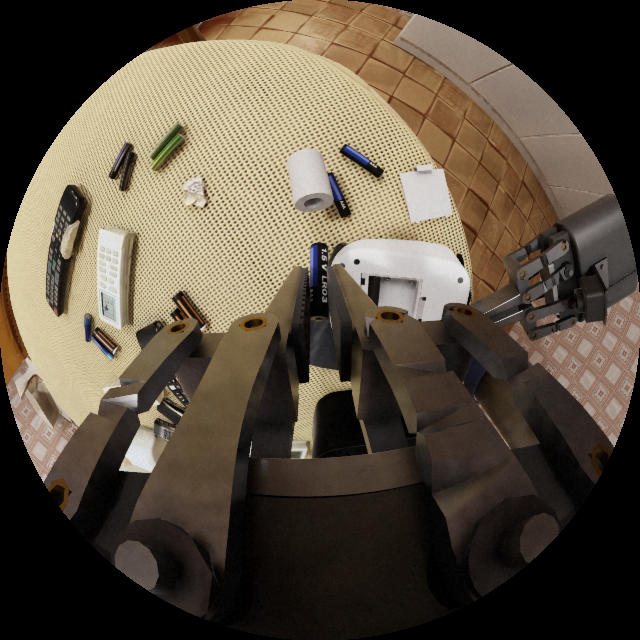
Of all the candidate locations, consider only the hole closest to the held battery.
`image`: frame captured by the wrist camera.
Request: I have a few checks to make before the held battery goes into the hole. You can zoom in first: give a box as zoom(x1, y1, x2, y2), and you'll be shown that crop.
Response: zoom(230, 170, 380, 320)
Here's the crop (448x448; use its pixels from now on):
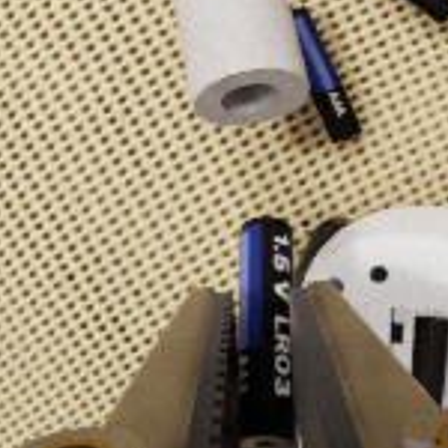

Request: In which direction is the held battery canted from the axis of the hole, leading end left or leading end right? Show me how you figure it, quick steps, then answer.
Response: Leading end at (266, 228)
30 mm back along its center line: (266, 371)
If it were straight, that would be at (294, 377)
The difference has a component of 25.7 px left
At about 5.44 px/mm, that's 25.7 / 5.44 = 4.7 mm
Its tail end leans asin(4.7 / 30) = 9° that way, so its leading end points right
=> Right

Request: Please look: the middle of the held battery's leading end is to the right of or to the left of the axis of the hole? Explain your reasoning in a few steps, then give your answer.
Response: Leading end at (266, 228), hole at (251, 99)
Gap along the axis ≈ 29.5 mm
Pushed straight in, it lands at (240, 99)
Its miss has a component of 10.9 px left
Scale that way ≈ 4.83 px/mm
Offset = 10.9 / 4.83 = 2.3 mm
=> Left

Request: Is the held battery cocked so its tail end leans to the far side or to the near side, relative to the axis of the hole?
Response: Near side

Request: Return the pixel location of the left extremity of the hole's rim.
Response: (221, 105)

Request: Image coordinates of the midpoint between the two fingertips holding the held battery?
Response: (264, 347)

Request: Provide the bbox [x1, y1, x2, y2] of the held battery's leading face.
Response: [239, 213, 293, 242]

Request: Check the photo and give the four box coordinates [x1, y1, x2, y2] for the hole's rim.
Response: [221, 83, 281, 113]

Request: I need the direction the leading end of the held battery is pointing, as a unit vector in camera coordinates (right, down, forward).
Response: [0.00, -0.97, 0.23]

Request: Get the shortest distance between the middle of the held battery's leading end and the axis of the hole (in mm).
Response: 2.3 mm
